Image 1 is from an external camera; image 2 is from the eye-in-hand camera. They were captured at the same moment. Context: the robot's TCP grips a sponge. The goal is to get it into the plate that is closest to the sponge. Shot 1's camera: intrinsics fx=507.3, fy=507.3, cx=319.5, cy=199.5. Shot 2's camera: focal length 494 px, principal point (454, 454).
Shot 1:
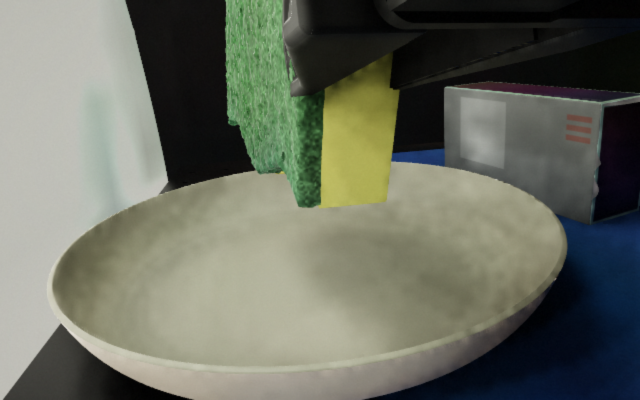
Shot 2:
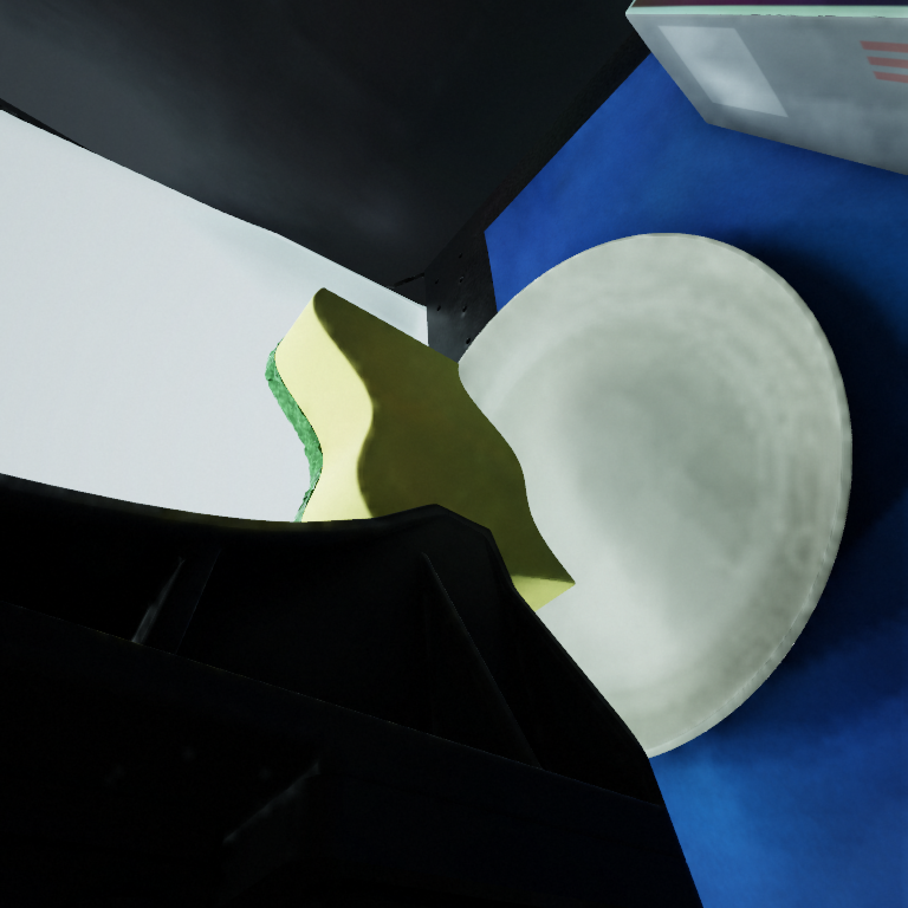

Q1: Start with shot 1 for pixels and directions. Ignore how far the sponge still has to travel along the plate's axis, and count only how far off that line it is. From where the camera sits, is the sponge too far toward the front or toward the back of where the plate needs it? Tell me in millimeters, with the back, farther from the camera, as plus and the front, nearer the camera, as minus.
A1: -9.3 mm
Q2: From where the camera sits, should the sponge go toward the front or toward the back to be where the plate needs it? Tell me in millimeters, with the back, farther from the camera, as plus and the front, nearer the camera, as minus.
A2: +9.3 mm
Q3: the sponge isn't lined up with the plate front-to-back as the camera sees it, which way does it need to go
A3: back, away from the camera
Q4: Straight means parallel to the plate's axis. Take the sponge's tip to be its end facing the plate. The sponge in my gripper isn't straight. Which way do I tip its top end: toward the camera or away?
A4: Away from the camera.
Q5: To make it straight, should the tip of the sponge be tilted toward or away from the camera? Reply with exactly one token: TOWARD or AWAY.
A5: TOWARD
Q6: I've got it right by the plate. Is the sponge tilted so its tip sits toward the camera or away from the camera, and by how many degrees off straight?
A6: Tip away from the camera, 5°
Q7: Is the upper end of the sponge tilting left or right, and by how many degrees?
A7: Right, 6 degrees
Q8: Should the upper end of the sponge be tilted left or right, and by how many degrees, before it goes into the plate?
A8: Left, 6 degrees
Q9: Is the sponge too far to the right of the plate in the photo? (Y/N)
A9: N
